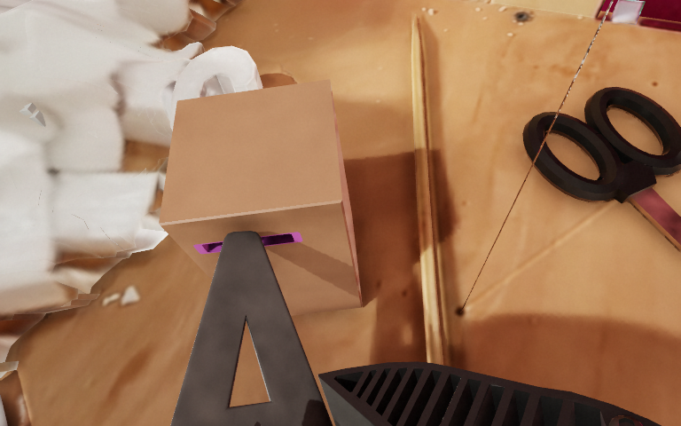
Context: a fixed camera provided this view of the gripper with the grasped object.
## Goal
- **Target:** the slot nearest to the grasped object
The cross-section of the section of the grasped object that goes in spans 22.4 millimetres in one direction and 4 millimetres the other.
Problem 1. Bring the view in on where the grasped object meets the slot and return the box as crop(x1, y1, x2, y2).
crop(80, 36, 470, 426)
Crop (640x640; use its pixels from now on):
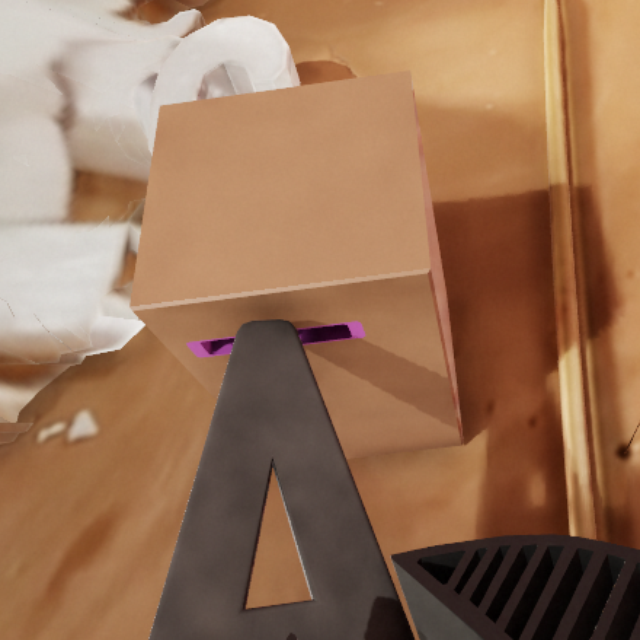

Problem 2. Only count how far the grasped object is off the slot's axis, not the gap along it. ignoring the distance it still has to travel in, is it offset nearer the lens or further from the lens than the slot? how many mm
nearer the lens, 8.9 mm

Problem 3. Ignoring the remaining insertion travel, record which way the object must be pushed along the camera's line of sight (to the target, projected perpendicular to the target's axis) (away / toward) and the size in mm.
Away, 8.9 mm
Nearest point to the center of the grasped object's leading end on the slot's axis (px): (276, 352)

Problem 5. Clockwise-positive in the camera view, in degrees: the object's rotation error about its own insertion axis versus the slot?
16°

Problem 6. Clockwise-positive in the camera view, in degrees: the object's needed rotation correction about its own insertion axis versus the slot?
-16°
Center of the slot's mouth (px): (276, 339)
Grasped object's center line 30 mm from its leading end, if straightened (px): (258, 541)
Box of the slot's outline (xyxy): [199, 323, 352, 355]
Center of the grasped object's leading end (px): (266, 324)

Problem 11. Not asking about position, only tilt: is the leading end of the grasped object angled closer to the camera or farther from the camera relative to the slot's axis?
Closer

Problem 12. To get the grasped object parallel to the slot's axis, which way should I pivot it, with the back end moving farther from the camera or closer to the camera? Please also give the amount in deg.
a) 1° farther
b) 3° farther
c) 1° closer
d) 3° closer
d
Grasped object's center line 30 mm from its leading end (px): (276, 542)

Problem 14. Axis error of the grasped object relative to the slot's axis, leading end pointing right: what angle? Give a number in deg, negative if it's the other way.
-4

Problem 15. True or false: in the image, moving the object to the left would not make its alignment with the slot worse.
False

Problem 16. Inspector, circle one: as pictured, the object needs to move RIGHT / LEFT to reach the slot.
Right
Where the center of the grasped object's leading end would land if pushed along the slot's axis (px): (267, 311)
